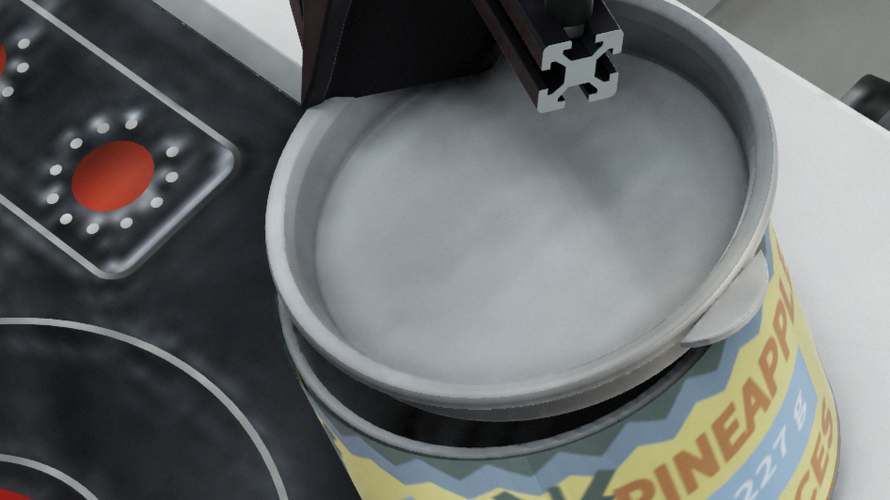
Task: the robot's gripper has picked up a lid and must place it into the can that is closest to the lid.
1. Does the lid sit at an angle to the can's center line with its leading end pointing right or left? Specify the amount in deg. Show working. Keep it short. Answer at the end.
Leading end at x=534, y=229
10 mm back along its center line: x=515, y=181
If it were straight, that would be at x=514, y=183
The difference has a component of 2.2 px right
At about 8.14 px/mm, that's 2.2 / 8.14 = 0.3 mm
Its tail end leans asin(0.3 / 10) = 2° that way, so its leading end points left
Final answer: Left, 2°
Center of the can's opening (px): x=512, y=248
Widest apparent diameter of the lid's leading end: 464 px
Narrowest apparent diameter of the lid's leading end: 357 px
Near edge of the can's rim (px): x=588, y=422
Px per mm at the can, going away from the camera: 6.2
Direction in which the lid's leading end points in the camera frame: [0.26, 0.60, 0.76]
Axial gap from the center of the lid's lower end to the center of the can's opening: 2.6 mm
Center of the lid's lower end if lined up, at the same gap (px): x=507, y=235
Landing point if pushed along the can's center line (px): x=539, y=242
